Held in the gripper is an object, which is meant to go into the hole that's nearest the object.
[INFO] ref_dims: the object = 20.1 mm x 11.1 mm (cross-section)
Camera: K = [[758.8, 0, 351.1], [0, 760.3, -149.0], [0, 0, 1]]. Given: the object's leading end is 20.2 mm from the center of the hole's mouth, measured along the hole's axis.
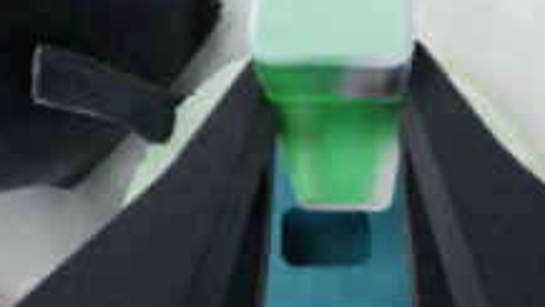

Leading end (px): (344, 182)
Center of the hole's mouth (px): (326, 236)
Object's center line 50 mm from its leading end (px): (339, 112)
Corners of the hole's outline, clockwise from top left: (281, 207), (370, 209), (372, 266), (280, 265)
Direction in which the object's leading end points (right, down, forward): [0.01, 0.58, 0.82]
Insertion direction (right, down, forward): [-0.23, 0.57, 0.79]
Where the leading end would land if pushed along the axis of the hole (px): (325, 202)
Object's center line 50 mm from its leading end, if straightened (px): (415, 110)

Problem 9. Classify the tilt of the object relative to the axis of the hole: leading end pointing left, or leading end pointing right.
Right

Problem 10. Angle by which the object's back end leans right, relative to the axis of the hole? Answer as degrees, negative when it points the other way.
-14.0

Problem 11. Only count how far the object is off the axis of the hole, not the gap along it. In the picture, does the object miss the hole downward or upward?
It misses upward in the picture.

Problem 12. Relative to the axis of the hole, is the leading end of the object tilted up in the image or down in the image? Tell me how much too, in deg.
Up, 0.7°

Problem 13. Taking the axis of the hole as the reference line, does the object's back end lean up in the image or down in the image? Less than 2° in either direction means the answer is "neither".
neither

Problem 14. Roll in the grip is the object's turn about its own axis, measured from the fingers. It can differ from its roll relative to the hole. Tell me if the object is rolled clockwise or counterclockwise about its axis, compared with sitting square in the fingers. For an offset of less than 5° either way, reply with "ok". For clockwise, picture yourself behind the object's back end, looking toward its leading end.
ok
